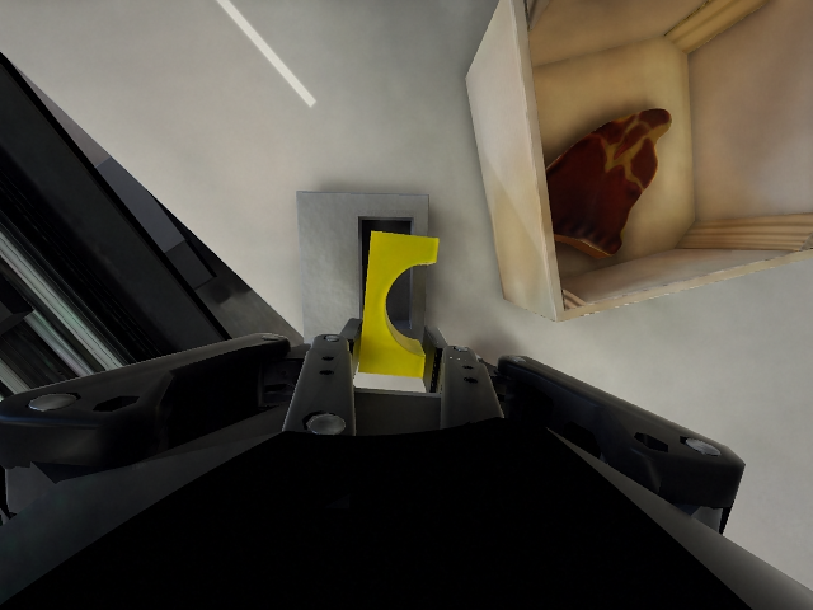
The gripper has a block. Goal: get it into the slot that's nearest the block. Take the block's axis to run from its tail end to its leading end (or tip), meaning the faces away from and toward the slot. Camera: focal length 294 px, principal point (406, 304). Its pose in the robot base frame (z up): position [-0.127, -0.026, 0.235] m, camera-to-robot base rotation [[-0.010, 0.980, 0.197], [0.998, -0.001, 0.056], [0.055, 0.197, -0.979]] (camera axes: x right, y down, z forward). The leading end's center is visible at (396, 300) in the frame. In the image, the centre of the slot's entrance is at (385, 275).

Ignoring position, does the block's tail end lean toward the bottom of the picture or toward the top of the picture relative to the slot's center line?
up
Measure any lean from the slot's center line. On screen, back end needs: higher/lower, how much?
Lower, 5°
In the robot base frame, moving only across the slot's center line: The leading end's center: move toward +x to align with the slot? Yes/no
no
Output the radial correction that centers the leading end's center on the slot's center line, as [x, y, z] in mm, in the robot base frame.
[-12.6, -5.7, 0.0]
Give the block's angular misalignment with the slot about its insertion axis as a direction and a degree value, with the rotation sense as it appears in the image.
clockwise 6 deg
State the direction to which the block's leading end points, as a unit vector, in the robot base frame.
[0.09, 0.01, -1.00]
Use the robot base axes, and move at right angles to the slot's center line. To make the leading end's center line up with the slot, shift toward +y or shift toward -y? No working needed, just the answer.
-y
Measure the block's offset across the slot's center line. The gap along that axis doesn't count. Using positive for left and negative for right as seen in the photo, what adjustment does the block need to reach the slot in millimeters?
+6 mm
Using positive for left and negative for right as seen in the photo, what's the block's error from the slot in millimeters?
-6 mm
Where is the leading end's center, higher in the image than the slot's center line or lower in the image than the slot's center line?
lower
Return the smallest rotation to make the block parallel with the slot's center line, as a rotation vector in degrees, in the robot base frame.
[0, 5, 0]
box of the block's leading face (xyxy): [364, 239, 429, 357]
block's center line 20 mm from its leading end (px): (397, 304)
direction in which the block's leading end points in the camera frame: [-0.05, -0.10, 0.99]
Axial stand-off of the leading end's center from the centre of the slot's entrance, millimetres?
Unclear from nearly end-on: roughly 3 to 21 mm. A look from the side would help.
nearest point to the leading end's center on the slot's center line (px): (385, 276)
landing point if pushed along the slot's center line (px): (396, 297)
